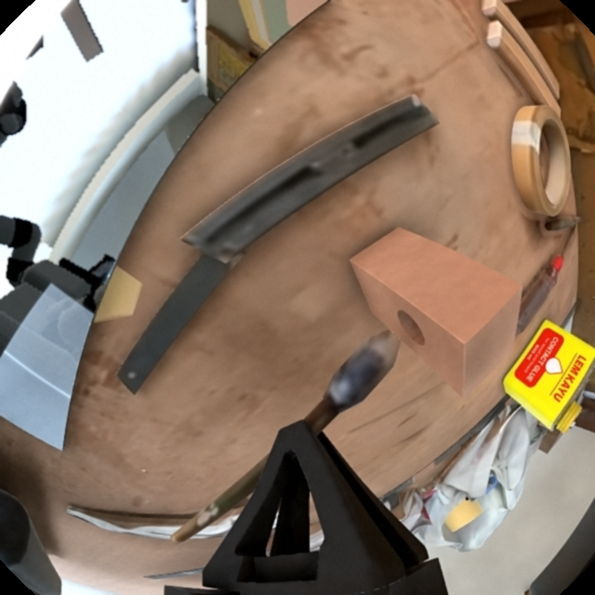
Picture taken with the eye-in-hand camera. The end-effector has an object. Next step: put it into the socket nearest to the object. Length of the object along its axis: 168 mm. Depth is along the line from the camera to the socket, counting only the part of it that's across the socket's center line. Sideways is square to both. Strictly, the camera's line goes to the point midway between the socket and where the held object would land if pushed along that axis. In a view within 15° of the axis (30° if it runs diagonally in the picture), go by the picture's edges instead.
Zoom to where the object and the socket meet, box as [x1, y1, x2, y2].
[210, 240, 450, 480]
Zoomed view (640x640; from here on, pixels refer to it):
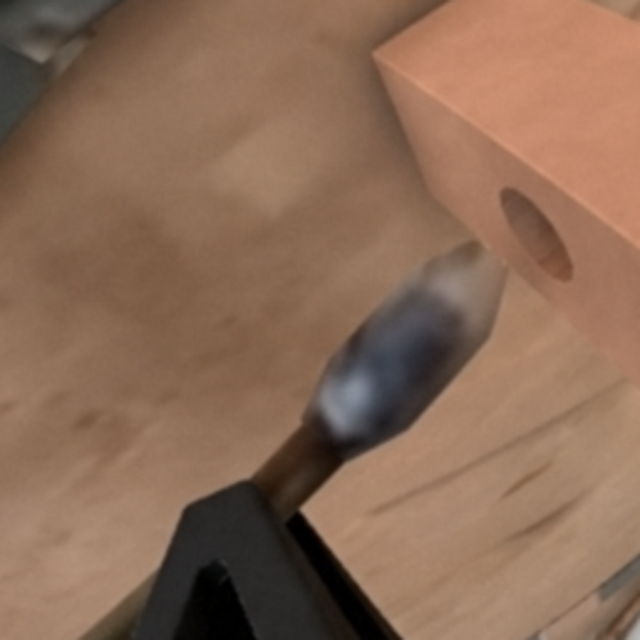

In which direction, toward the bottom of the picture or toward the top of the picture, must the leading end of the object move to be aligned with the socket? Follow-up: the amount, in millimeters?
2 mm down

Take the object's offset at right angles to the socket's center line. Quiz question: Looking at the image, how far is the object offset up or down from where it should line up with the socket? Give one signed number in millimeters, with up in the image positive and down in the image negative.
+2 mm

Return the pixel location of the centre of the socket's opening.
(535, 235)

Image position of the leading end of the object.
(489, 256)

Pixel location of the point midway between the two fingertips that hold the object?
(241, 504)

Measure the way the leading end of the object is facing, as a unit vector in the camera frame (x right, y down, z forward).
[0.69, -0.72, 0.12]

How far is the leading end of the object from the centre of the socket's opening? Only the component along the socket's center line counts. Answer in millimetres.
8 mm

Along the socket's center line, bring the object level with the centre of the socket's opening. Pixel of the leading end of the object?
(525, 229)
